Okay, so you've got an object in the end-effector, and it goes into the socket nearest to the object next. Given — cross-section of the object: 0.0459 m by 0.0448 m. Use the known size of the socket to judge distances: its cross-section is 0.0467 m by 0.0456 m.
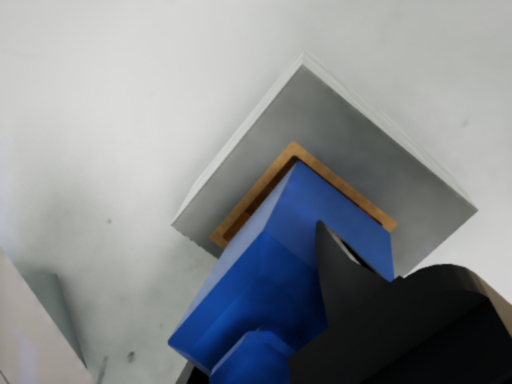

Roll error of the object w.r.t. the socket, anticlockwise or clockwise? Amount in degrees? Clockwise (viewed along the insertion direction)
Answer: anticlockwise, 2°

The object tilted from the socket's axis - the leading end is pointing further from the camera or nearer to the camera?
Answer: further

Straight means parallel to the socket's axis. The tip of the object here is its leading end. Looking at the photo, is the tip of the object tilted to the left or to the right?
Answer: To the right.

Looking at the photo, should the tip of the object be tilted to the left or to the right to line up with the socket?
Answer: To the left.

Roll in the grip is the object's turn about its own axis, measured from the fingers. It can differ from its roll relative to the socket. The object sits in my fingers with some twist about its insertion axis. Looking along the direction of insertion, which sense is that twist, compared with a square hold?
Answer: Counterclockwise

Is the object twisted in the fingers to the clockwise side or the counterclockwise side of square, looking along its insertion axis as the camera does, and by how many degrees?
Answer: the counterclockwise side, 7 degrees

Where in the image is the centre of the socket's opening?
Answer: (300, 231)

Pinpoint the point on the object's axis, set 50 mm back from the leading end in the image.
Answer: (288, 304)

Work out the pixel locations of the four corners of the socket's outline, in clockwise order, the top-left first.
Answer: (294, 154), (384, 225), (306, 299), (221, 237)

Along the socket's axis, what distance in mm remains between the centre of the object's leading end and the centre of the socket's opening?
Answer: 5 mm

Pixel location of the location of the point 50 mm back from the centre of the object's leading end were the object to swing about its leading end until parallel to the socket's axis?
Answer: (304, 317)

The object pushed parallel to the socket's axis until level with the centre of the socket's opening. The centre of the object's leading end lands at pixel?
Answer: (307, 232)
